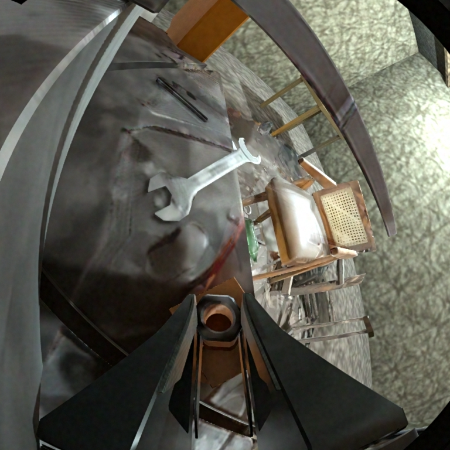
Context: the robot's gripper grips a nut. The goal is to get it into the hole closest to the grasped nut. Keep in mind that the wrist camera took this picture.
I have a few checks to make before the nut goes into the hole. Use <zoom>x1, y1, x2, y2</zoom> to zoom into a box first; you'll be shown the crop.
<zoom>160, 270, 260, 370</zoom>
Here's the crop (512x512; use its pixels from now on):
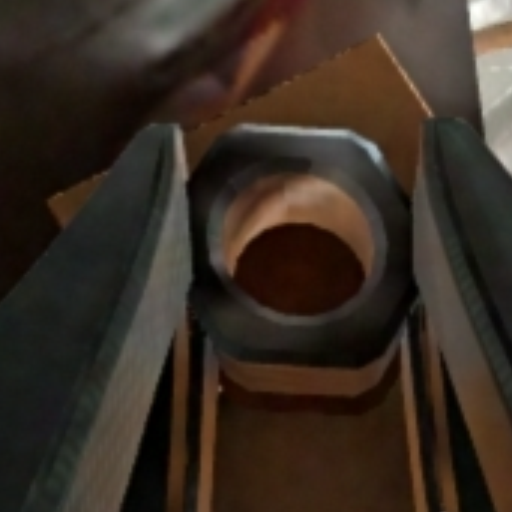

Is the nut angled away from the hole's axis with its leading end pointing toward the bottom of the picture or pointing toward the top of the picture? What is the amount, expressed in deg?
3 degrees down
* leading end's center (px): [300, 288]
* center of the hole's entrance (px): [301, 295]
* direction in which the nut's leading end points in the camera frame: [-0.01, 0.66, 0.75]

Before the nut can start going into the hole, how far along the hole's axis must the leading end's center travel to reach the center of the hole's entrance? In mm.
Can't tell exactly when looking along the axis: roughly 0 to 3 mm. A side view would help.
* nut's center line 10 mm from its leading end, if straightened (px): [299, 265]
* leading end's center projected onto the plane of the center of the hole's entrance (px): [300, 290]
